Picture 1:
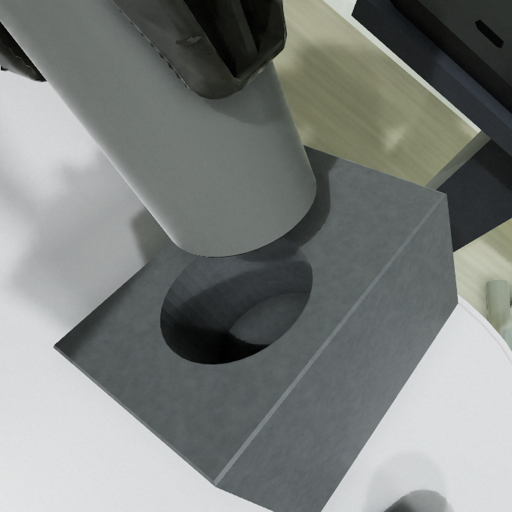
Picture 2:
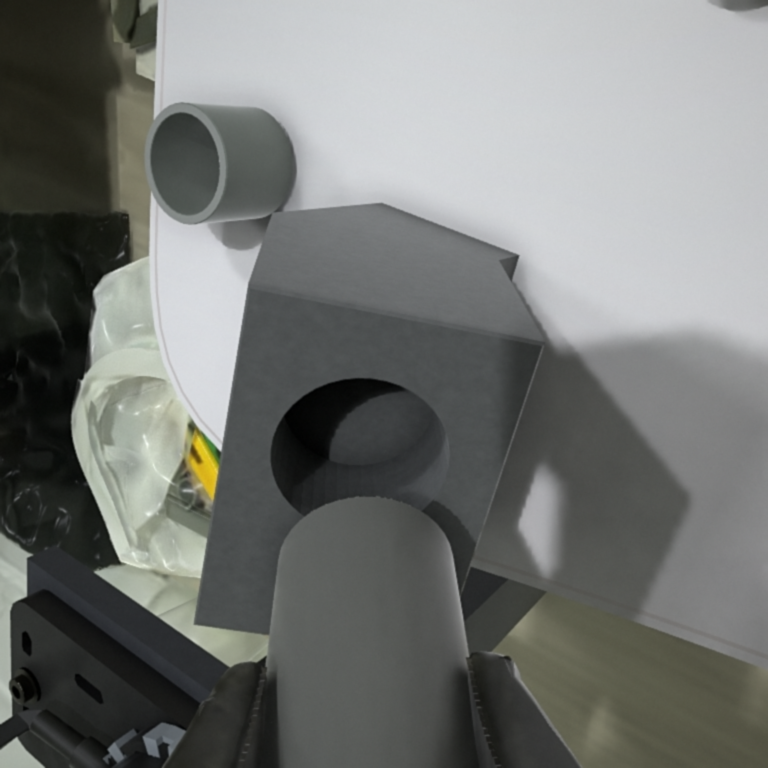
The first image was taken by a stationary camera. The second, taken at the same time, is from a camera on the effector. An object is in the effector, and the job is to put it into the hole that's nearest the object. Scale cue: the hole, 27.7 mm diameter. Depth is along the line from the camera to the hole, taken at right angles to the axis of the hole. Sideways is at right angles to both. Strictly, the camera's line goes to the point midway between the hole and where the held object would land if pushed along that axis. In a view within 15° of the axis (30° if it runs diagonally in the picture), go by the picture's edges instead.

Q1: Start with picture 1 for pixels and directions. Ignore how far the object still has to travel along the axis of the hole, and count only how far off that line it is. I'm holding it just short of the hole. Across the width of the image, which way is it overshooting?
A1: To the right.
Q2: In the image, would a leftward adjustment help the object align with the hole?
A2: Yes
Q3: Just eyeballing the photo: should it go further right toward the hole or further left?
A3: It should go further left.
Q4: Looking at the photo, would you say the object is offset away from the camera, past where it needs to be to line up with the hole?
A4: Yes
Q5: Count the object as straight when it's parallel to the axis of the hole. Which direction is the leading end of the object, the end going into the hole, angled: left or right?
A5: left
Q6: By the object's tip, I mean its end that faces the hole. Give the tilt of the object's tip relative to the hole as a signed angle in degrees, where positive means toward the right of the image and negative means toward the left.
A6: -2°
